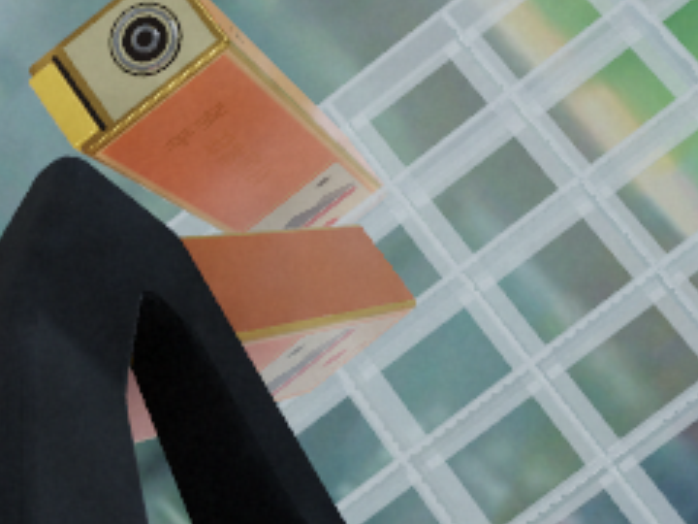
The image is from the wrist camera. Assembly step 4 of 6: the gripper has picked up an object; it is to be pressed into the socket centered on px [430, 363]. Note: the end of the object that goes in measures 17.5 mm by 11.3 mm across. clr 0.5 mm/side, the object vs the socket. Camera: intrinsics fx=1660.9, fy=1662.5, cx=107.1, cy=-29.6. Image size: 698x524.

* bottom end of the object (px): (333, 308)
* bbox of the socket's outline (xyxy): [339, 275, 524, 453]
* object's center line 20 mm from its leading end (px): (259, 322)
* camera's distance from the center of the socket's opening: 21.5 cm
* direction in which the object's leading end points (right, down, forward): [0.50, 0.11, 0.86]

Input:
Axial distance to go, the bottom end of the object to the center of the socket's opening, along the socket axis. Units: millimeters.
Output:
Can't tell exactly when looking along the axis: about 8 to 31 mm. A side view would help.
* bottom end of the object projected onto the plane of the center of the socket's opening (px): (376, 332)
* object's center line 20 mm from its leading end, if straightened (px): (290, 285)

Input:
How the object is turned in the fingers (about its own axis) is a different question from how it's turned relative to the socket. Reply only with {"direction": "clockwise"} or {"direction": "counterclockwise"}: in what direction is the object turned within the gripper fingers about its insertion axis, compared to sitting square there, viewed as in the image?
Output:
{"direction": "counterclockwise"}

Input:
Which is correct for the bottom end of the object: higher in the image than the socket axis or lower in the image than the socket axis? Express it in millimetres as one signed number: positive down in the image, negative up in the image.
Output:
-4.1

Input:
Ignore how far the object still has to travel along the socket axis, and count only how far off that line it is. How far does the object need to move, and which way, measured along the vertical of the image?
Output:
4.1 mm toward the bottom

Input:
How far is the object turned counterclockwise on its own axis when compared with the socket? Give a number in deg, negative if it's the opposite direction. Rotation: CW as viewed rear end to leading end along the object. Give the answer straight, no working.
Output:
-1

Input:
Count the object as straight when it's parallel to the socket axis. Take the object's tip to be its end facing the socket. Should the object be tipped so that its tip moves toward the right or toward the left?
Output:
Its tip should move toward the left.

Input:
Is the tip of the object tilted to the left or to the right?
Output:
The tip is tilted to the right.

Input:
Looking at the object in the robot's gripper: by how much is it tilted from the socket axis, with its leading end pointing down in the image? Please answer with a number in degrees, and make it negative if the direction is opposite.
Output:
-10

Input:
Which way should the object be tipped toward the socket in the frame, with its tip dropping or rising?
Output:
dropping
